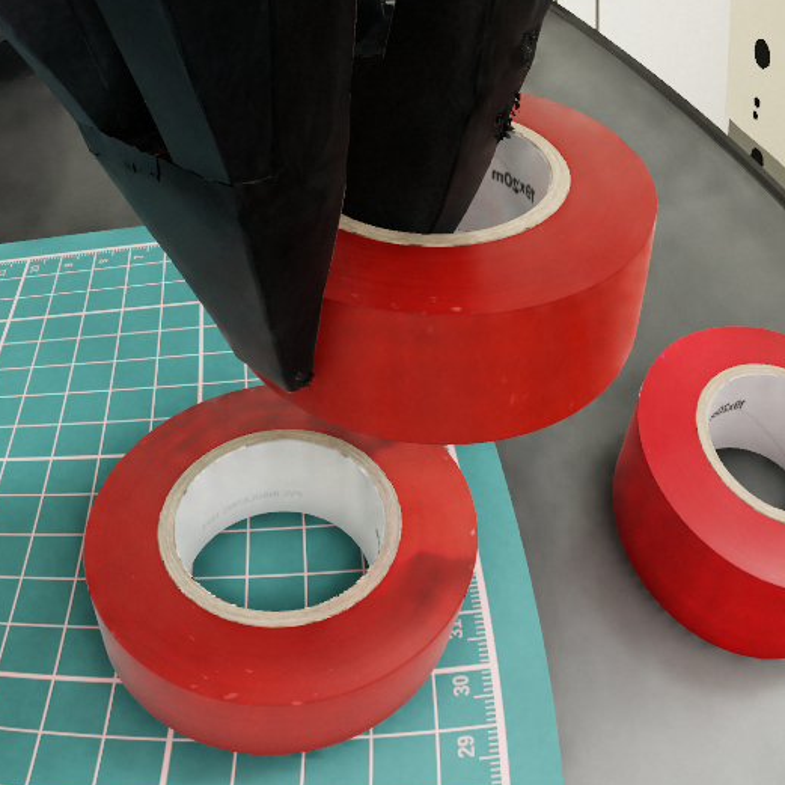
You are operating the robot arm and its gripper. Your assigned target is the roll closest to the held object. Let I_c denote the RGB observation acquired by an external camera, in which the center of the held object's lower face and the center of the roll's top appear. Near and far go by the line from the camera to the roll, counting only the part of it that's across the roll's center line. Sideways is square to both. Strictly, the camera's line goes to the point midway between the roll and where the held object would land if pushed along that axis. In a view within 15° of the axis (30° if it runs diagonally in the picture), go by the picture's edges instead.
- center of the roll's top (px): (281, 516)
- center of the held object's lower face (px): (430, 291)
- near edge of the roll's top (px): (240, 702)
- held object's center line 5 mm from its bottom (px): (430, 260)
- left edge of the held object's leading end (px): (225, 296)
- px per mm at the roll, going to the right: 6.6
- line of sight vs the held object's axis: 55 degrees
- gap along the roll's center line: 27.1 mm
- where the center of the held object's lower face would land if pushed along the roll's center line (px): (417, 433)
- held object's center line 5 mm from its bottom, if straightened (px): (431, 260)
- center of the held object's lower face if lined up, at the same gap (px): (277, 376)

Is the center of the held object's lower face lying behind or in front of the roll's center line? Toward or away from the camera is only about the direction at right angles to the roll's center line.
behind

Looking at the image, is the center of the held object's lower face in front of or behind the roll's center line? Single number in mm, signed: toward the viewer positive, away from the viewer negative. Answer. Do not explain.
-17.9

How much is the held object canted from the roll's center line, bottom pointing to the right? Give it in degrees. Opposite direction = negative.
1
